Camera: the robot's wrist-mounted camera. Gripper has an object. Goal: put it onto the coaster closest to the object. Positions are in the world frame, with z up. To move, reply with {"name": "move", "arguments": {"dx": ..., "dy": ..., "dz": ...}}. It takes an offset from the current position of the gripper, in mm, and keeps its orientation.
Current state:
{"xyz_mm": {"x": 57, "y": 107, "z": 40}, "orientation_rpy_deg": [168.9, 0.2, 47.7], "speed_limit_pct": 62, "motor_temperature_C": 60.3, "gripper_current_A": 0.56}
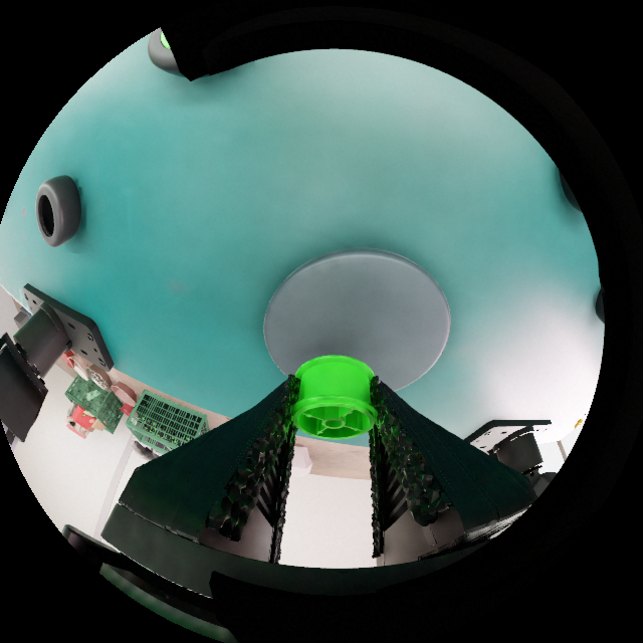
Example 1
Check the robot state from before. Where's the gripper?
{"x": 57, "y": 107, "z": 40}
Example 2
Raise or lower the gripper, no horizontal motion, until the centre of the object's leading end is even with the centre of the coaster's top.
{"name": "move", "arguments": {"dx": 0, "dy": 0, "dz": -24}}
